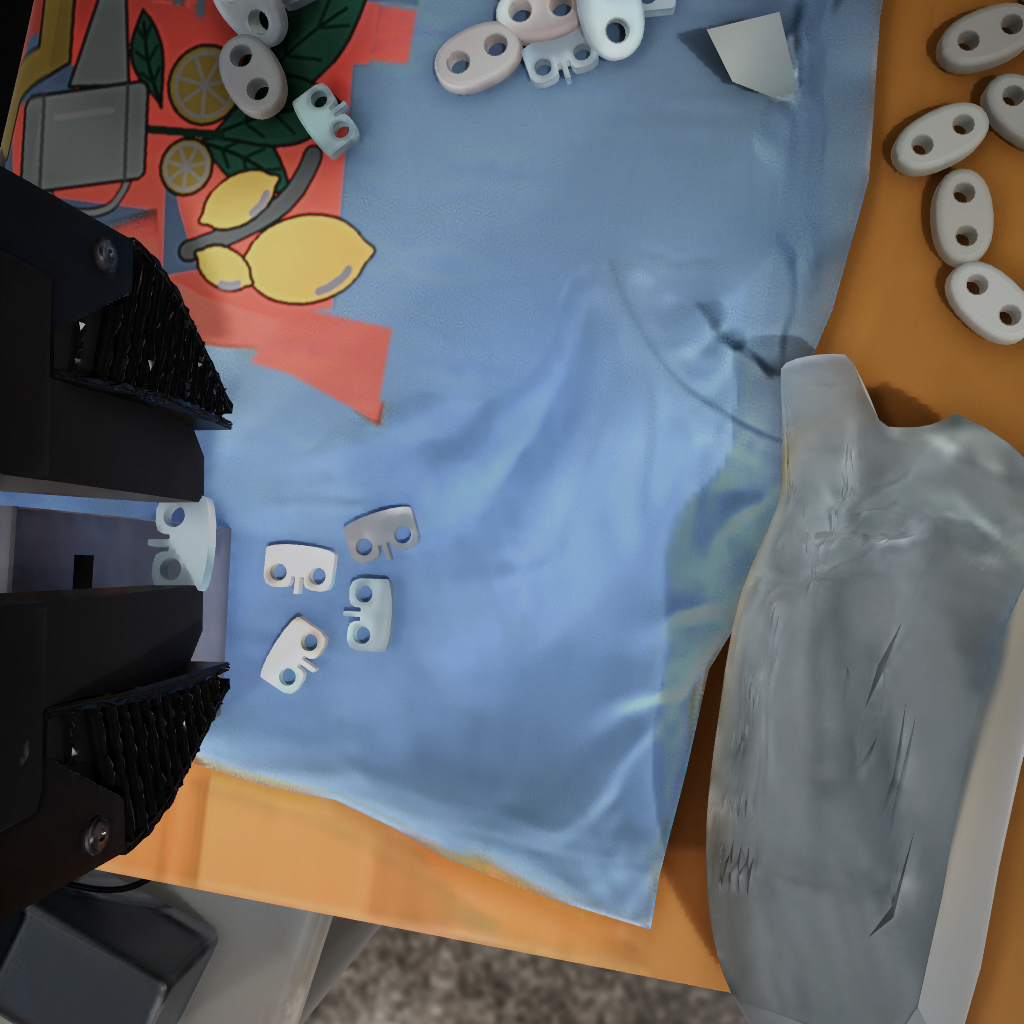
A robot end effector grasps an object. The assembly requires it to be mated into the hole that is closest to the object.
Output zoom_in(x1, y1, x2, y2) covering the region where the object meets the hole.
zoom_in(0, 290, 470, 760)
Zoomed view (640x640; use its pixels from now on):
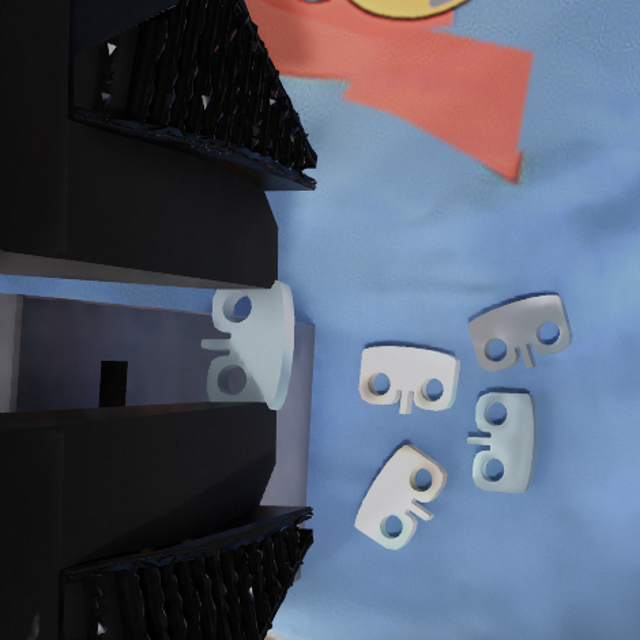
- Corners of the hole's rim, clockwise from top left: (101, 360), (127, 361), (119, 512), (92, 517)

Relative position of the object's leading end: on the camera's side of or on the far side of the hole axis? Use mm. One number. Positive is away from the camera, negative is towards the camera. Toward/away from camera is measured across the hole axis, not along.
3.0

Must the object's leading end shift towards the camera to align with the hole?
Yes

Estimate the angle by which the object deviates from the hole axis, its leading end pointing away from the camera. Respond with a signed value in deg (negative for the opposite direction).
1
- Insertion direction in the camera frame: [-0.99, -0.03, 0.14]

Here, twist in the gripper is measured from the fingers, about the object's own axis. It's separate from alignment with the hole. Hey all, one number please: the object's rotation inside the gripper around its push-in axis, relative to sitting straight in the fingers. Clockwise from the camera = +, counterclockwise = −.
7°

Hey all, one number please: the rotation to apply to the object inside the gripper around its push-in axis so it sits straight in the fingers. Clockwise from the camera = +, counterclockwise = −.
-7°
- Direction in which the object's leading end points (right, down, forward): [-0.99, 0.00, 0.16]
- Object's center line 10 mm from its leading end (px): (273, 345)
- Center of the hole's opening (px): (110, 437)
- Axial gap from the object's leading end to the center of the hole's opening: 11.8 mm
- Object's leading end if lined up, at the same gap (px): (189, 441)
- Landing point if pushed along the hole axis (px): (128, 341)

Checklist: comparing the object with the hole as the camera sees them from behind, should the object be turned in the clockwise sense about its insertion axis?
No
